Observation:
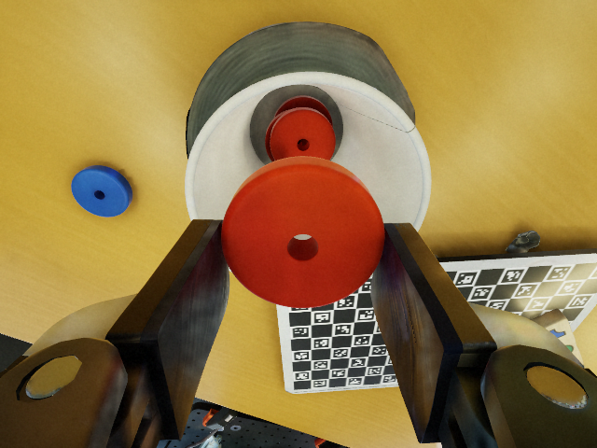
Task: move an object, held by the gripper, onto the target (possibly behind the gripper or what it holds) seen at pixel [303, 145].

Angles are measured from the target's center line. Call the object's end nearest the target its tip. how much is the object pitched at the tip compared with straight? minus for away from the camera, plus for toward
-5°
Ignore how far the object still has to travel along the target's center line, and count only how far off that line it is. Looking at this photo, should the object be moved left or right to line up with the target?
It should be moved right.
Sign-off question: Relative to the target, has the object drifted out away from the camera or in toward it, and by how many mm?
In toward the camera, 12.1 mm
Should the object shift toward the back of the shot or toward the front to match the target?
Toward the back
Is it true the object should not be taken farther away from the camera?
No
